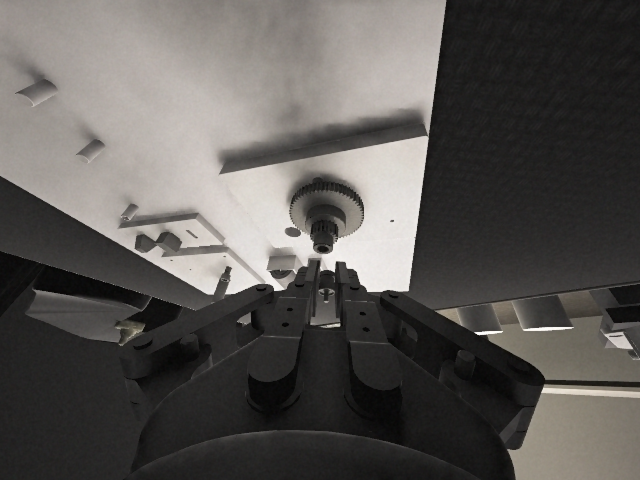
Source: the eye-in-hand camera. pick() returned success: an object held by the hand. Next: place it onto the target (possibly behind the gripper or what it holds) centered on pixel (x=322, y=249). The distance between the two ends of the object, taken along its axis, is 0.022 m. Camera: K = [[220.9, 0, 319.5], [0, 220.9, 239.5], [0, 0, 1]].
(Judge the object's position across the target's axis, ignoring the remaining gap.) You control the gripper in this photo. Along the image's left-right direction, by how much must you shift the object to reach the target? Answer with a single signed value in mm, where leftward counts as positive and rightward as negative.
+5.1 mm
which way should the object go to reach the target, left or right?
left
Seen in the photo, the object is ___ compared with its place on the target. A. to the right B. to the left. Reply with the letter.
A
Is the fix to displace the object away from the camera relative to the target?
No
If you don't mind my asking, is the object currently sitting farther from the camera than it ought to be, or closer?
farther
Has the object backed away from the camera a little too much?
Yes
